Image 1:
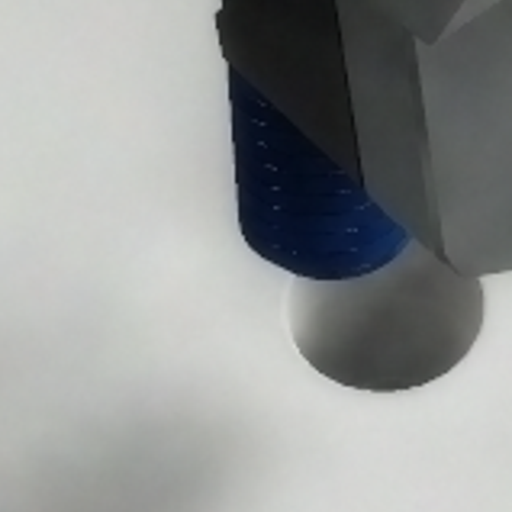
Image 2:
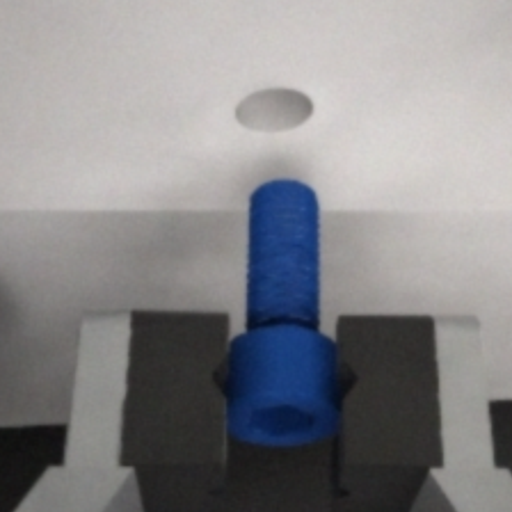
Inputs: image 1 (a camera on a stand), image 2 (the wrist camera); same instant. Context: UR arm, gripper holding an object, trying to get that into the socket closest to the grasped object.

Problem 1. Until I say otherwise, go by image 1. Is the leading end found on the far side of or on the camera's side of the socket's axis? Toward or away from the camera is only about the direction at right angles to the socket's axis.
camera's side

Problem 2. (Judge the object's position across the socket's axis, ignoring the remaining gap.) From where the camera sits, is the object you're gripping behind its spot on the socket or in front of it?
In front

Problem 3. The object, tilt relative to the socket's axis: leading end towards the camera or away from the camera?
towards

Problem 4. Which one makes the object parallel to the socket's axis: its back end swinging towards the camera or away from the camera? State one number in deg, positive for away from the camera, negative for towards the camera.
-9

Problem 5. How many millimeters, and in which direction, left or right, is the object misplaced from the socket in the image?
2.3 mm, left

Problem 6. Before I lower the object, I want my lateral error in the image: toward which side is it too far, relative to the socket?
The left.
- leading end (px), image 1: x=328, y=219
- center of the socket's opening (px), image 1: x=384, y=305
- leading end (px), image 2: x=284, y=200
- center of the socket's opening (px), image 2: x=274, y=112
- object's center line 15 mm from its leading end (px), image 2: x=282, y=311
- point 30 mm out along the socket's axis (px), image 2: x=304, y=343
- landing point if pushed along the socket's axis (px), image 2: x=274, y=126
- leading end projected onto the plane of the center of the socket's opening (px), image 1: x=336, y=343
